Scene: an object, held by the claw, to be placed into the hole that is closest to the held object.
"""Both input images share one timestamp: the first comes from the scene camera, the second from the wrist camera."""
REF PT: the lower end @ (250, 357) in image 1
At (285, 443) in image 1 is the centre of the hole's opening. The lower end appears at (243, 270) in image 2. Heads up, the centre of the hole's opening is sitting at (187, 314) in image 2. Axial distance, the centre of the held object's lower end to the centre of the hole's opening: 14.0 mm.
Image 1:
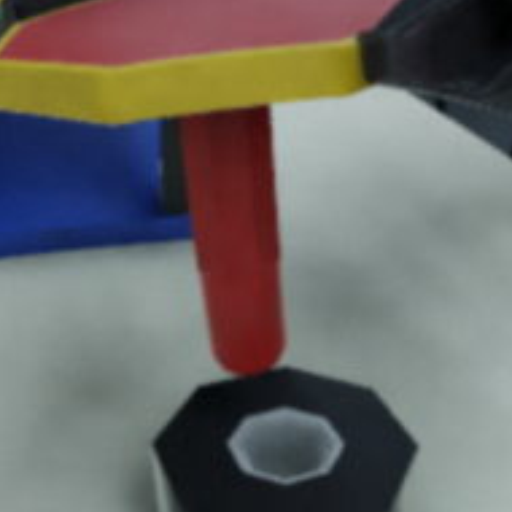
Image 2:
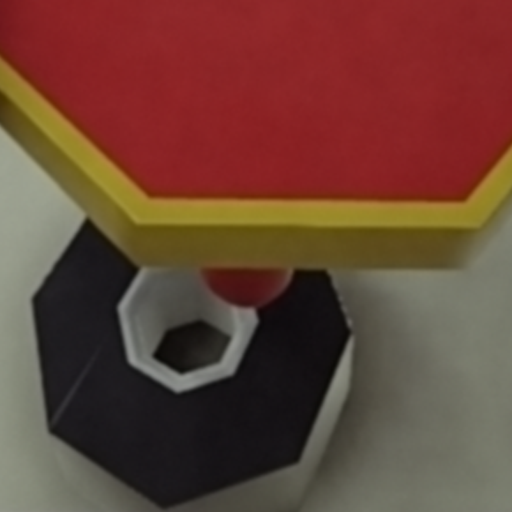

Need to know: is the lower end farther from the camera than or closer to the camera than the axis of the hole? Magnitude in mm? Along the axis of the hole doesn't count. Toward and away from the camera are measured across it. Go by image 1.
6 mm farther

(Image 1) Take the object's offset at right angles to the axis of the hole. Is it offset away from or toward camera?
Away

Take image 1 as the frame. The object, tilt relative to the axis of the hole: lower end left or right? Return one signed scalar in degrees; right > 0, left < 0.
6

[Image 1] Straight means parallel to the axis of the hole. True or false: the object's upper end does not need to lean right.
false
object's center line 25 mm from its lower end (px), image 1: (234, 224)
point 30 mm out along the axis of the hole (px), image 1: (290, 294)
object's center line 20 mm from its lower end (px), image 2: (253, 179)
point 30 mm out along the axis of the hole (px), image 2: (171, 202)
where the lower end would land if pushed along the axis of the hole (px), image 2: (246, 318)
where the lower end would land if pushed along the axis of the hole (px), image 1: (250, 422)
